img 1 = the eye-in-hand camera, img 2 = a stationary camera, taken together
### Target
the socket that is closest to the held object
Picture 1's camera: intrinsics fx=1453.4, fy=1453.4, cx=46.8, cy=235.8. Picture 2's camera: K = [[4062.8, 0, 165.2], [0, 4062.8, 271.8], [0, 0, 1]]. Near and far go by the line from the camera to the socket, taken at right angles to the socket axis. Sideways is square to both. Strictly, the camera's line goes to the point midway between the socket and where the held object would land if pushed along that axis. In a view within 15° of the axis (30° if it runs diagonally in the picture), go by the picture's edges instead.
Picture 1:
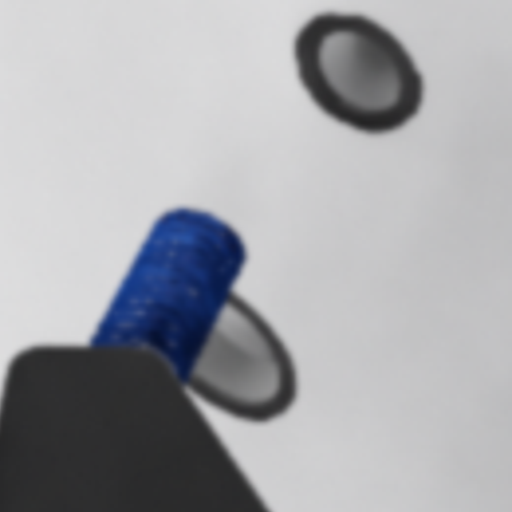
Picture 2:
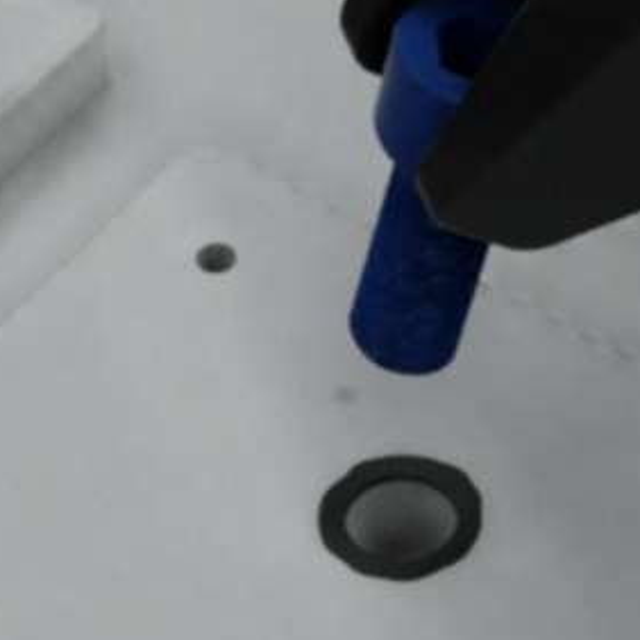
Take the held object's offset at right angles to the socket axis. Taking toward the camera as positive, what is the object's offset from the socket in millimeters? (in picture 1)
-3 mm
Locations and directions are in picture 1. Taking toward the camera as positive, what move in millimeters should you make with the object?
3 mm
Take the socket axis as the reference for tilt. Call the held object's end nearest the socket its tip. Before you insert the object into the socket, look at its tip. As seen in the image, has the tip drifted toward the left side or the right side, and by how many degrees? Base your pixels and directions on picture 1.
The left side, 12 degrees
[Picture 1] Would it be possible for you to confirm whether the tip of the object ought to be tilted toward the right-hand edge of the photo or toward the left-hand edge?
It ought to be tilted toward the right-hand edge.
